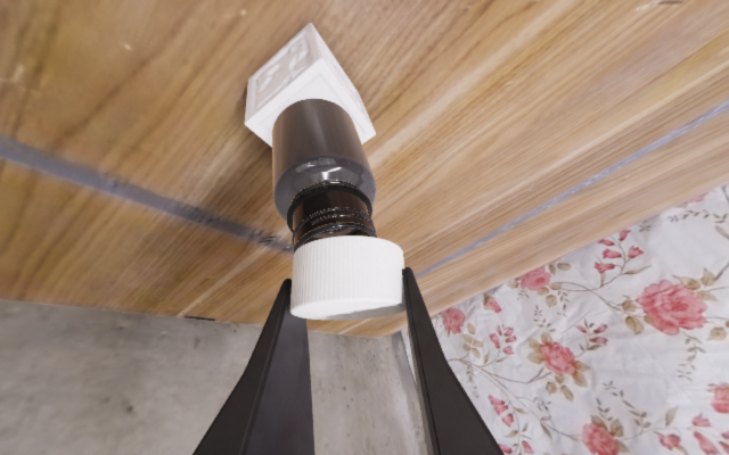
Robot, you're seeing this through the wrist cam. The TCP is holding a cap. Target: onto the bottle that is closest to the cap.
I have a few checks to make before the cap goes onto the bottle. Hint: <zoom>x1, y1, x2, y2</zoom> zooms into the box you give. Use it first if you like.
<zoom>290, 140, 490, 340</zoom>
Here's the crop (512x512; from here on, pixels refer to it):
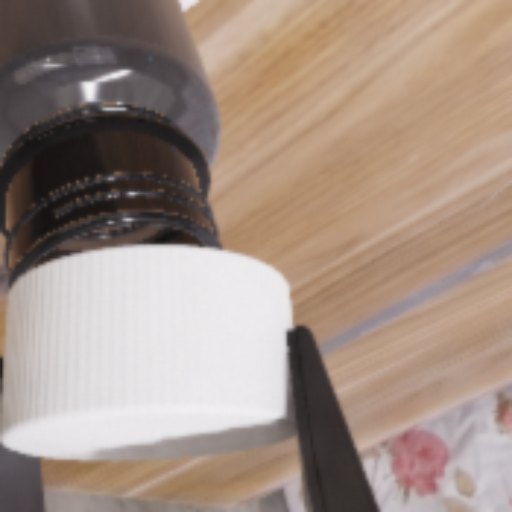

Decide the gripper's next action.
Swing the cap's rear end 10.2 degrees to the right and 10.9 degrees nearer to the camera, pivoting on its leading end. Move the cap 3.7 mm to the left and 8.5 mm further from the camera. Then guide it straight on.

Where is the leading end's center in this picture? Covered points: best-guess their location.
(150, 300)

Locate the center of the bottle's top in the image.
(120, 287)

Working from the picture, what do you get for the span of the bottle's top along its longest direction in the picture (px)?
221 px

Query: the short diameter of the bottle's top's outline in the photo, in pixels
118 px

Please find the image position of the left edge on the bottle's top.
(10, 310)

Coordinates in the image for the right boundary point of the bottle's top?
(227, 264)

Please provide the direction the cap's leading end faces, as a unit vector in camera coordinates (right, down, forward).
[-0.05, -0.90, 0.44]

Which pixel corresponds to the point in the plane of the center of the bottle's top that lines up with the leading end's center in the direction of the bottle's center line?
(139, 250)

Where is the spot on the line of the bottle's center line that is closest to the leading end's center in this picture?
(130, 335)
